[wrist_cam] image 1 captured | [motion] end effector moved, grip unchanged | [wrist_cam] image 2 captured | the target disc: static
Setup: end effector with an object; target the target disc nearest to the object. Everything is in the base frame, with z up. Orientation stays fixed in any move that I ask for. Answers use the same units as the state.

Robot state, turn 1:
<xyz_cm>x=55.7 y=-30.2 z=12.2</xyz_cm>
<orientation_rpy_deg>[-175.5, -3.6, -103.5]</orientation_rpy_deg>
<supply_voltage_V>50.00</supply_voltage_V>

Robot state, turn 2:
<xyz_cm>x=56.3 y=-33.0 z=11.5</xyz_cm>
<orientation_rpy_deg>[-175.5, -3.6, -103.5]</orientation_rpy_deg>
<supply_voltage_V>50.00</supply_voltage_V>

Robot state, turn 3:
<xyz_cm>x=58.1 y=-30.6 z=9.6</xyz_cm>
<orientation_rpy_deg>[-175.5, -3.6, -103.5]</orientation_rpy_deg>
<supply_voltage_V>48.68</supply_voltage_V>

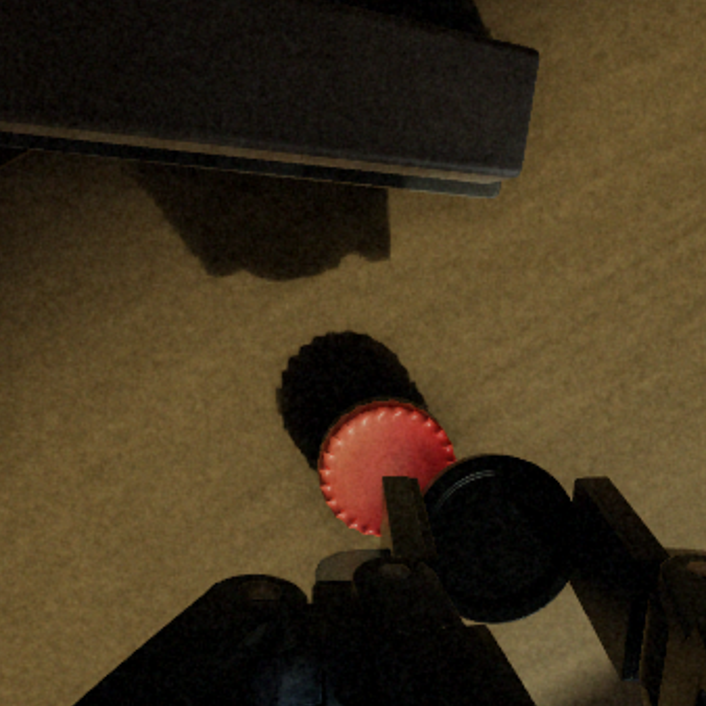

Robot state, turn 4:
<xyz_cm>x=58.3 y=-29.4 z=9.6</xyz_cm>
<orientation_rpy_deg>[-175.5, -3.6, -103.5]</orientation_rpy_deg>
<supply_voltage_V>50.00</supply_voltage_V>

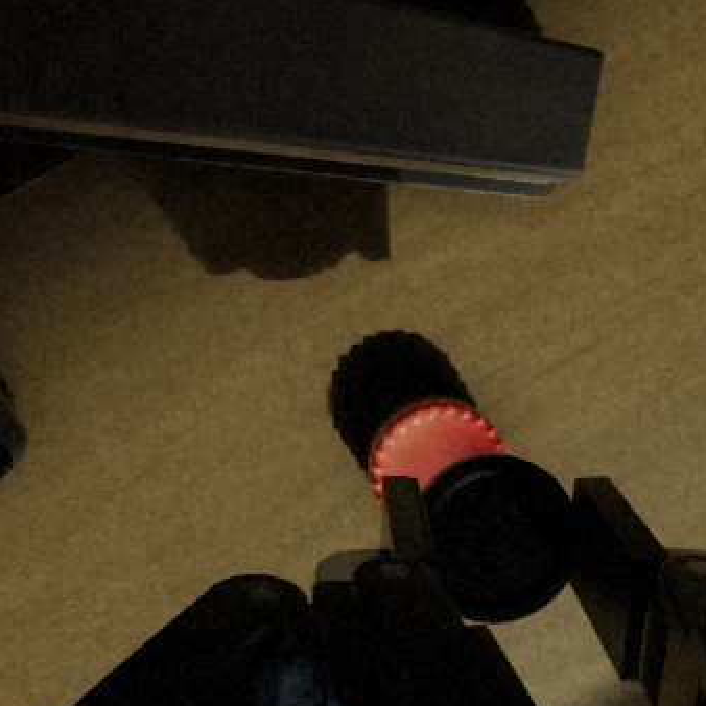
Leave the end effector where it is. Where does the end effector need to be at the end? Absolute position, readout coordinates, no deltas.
x=58.3 y=-29.4 z=9.6

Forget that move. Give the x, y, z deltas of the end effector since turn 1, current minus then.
x=2.6 y=0.8 z=-2.6
